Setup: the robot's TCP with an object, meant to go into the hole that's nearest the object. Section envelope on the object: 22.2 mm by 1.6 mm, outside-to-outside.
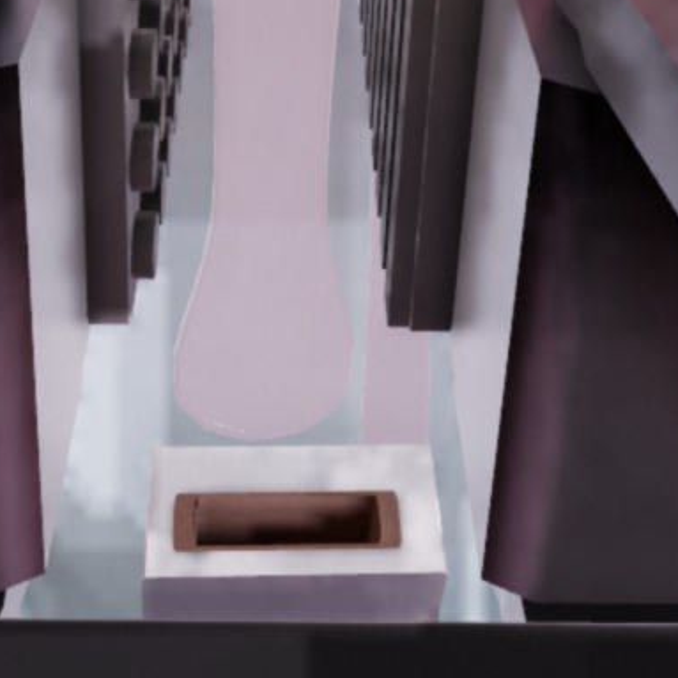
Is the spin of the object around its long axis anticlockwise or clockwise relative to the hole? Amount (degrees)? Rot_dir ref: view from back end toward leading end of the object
Anticlockwise, 2 deg
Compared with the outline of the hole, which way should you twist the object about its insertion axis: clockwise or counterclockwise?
Twist it clockwise.
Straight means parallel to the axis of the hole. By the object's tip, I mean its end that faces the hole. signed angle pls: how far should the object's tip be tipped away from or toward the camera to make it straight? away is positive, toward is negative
-5°
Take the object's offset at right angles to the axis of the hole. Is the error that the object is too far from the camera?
No
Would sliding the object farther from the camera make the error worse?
No
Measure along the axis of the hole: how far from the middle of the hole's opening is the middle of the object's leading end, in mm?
32.5 mm
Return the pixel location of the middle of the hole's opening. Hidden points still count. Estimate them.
(287, 520)
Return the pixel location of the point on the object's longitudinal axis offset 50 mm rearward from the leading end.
(269, 200)
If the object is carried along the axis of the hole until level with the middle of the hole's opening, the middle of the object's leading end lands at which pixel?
(251, 568)
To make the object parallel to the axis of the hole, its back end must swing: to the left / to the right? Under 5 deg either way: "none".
none
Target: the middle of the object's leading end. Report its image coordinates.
(261, 434)
